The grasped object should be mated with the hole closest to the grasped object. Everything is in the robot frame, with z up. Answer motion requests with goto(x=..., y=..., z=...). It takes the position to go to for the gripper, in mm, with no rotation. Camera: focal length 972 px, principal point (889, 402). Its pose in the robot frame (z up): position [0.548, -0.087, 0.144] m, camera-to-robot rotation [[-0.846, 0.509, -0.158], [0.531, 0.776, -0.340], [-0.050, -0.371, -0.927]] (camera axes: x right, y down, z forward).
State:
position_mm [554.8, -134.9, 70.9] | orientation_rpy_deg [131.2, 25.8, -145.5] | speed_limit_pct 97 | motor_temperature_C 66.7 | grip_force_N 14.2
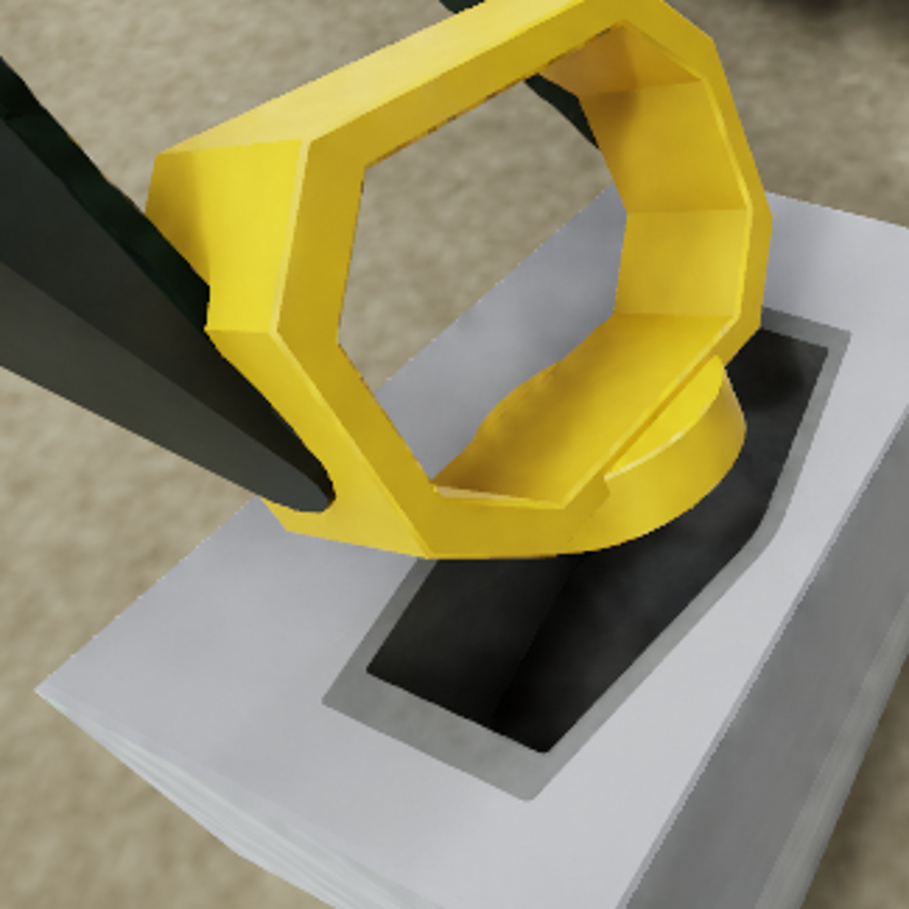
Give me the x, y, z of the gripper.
[554.8, -134.9, 70.9]

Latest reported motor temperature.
66.7 C

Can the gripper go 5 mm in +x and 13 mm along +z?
goto(x=559.8, y=-134.9, z=83.9)
